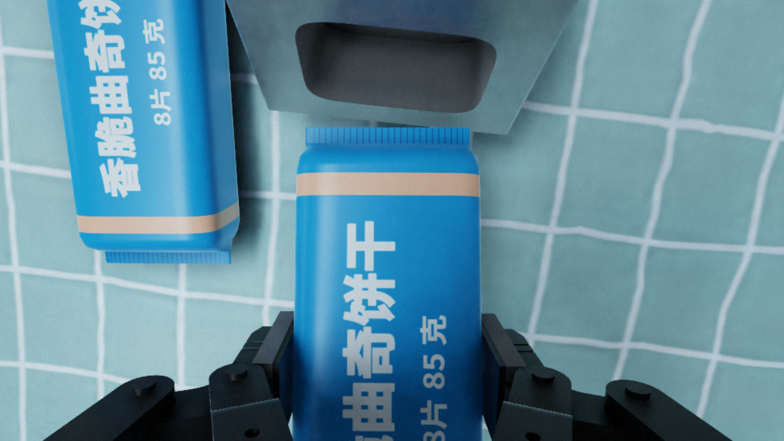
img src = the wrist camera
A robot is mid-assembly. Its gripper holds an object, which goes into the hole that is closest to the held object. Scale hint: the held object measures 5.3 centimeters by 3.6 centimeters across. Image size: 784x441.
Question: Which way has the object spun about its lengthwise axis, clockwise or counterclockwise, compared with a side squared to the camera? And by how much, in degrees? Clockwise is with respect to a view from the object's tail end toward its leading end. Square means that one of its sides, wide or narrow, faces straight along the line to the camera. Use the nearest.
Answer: clockwise, 1 degree
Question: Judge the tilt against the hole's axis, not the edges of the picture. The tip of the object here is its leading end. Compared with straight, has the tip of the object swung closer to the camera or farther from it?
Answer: closer
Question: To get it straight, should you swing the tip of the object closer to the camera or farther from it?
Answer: farther
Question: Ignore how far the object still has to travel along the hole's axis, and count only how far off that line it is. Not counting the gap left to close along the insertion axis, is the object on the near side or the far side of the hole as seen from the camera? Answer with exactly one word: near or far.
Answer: far
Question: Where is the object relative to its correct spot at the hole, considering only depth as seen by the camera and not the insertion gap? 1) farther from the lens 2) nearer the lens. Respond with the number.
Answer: 1
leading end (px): (387, 127)
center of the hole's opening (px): (393, 72)
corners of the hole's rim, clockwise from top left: (289, 17), (504, 39), (475, 116), (308, 98)
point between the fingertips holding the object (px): (386, 345)
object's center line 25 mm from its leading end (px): (387, 207)
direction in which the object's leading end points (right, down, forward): [0.01, -1.00, 0.07]
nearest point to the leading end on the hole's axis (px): (390, 99)
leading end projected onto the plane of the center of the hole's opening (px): (390, 102)
